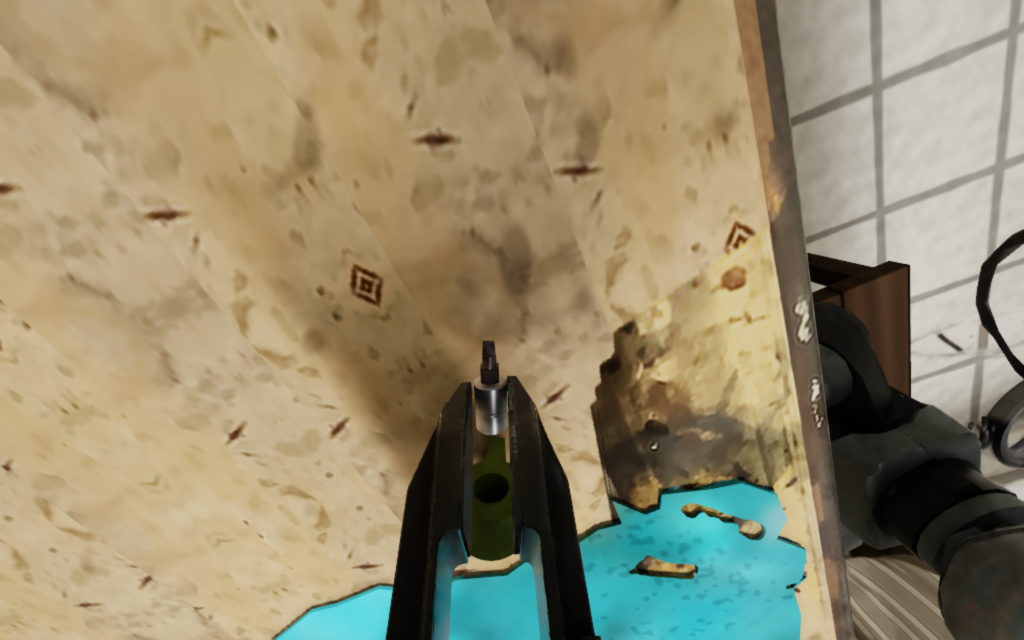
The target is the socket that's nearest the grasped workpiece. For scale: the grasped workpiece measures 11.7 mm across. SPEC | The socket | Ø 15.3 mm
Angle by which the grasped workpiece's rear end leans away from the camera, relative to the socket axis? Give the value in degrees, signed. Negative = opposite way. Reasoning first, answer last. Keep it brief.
If it were straight, the grasped workpiece would be seen about 52° from end-on
It's seen about 52° from end-on
Its rear end leans 52 - 52 = 0°
Answer: 0
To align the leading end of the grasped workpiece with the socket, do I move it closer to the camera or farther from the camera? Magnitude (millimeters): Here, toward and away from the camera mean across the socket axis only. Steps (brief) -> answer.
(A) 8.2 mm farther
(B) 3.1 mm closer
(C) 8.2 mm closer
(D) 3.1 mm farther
Leading end at (492, 425), socket at (491, 487)
Gap along the axis ≈ 33.9 mm
Pushed straight in, it lands at (495, 493)
Its miss has a component of 6.1 px closer to the camera
Scale that way ≈ 1.97 px/mm
Offset = 6.1 / 1.97 = 3.1 mm
Answer: D
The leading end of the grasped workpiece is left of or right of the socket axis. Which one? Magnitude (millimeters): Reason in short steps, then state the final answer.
Leading end at (492, 425), socket at (491, 487)
Gap along the axis ≈ 33.9 mm
Pushed straight in, it lands at (495, 493)
Its miss has a component of 4.2 px right
Scale that way ≈ 2.41 px/mm
Offset = 4.2 / 2.41 = 1.7 mm
Answer: right, 1.7 mm
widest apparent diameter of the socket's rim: 37 px
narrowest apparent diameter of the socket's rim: 29 px
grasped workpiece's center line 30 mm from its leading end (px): (489, 354)
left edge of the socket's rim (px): (472, 489)
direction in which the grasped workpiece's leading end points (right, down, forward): [0.02, 0.93, 0.35]
